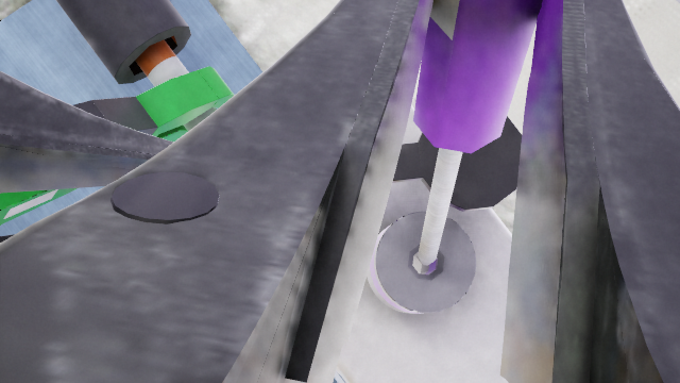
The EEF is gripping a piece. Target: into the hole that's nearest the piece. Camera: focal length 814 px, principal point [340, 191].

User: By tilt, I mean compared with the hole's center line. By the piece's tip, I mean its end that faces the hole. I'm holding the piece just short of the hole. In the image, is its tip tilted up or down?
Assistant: Down
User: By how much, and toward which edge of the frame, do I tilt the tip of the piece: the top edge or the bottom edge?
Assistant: 20° toward the top edge
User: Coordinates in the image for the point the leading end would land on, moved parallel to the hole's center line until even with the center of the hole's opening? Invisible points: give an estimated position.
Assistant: [424, 261]
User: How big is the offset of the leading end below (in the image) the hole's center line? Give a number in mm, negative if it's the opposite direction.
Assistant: 0.0
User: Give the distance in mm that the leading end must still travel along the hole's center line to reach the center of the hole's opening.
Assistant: Can't tell exactly from nearly end-on: probably 0 to 22 mm. A look from the side would settle it.
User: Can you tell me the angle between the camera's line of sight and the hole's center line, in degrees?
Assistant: 11 degrees
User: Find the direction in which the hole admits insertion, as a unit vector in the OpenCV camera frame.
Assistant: [-0.08, 0.15, 0.99]
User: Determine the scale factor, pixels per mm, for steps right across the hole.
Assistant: 3.6
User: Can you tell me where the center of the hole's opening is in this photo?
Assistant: [426, 261]
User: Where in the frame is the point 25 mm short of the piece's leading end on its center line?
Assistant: [435, 219]
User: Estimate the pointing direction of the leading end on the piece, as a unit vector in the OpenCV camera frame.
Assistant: [0.00, 0.48, 0.88]
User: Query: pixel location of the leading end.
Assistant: [425, 261]
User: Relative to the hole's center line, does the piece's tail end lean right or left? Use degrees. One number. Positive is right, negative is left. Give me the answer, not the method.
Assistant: -4
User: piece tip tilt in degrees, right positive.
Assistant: 4
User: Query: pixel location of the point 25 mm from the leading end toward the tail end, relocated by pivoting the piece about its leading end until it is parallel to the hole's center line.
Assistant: [445, 254]
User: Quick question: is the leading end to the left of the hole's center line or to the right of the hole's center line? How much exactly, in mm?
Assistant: left, 0.5 mm
